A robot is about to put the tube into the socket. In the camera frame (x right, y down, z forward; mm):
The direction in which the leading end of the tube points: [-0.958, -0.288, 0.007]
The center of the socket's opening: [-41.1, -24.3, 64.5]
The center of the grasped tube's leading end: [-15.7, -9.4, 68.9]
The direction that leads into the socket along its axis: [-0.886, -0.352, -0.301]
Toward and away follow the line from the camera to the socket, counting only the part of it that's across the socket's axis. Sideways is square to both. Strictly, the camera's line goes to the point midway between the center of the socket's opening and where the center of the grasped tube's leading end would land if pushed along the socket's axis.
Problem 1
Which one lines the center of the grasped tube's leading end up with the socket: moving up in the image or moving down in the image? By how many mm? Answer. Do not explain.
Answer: 4.2 mm up
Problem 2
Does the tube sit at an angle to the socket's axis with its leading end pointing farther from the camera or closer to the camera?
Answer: Farther
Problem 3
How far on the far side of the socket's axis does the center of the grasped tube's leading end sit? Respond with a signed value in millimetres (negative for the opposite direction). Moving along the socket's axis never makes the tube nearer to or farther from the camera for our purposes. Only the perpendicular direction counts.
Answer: -4.9
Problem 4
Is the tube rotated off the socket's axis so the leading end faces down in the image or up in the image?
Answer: Down
